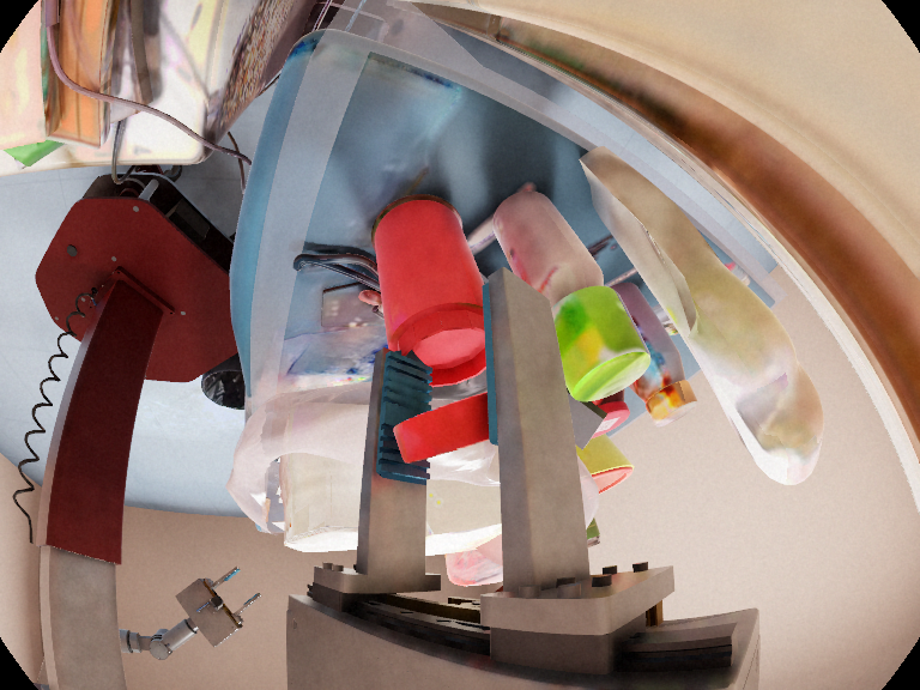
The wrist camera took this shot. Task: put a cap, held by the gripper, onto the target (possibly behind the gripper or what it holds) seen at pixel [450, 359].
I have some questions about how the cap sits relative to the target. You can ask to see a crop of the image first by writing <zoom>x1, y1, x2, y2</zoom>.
<zoom>300, 200, 620, 520</zoom>
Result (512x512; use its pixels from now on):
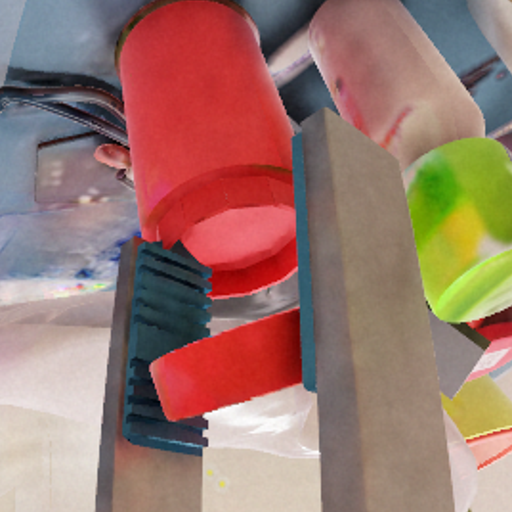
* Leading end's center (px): [264, 329]
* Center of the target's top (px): [240, 255]
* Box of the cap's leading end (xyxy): [148, 288, 377, 364]
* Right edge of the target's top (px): [318, 234]
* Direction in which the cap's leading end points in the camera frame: [-0.31, -0.92, 0.24]
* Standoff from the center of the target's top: 31.1 mm
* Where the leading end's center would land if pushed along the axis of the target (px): [231, 208]
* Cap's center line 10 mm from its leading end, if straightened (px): [276, 374]
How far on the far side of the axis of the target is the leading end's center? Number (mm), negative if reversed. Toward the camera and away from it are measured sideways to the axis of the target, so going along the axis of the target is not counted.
-19.5
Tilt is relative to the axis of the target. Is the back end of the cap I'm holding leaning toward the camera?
No.
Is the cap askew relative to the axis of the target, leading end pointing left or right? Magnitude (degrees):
3° left
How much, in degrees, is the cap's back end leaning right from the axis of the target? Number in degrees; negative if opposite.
3
